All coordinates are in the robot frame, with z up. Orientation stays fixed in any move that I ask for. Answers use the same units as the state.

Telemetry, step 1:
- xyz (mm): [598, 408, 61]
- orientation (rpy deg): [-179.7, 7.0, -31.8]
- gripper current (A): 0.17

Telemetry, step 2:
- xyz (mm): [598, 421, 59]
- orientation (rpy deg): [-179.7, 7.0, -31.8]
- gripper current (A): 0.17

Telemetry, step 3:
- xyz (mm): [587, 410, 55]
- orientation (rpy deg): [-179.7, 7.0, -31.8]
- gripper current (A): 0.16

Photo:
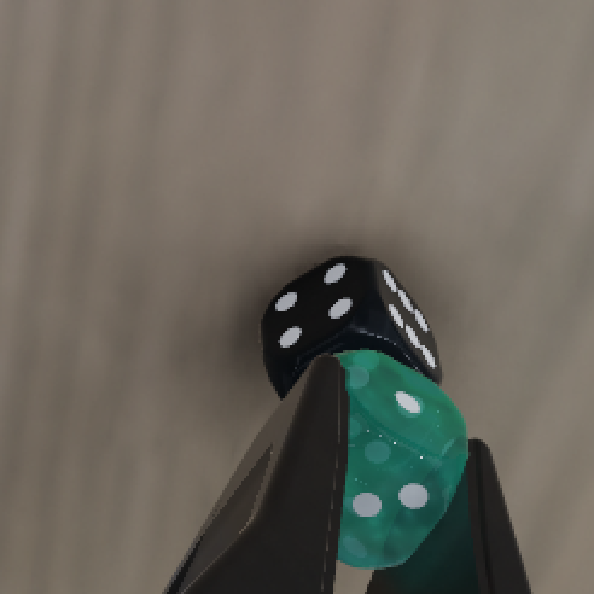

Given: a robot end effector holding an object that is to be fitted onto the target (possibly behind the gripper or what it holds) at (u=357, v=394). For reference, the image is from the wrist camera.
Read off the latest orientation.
[-179.7, 7.0, -31.8]
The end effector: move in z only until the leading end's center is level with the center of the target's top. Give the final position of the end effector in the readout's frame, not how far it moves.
[587, 410, 46]
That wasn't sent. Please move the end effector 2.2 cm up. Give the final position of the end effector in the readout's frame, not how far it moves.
[587, 410, 77]
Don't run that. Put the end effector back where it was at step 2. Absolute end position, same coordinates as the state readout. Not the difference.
[598, 421, 59]
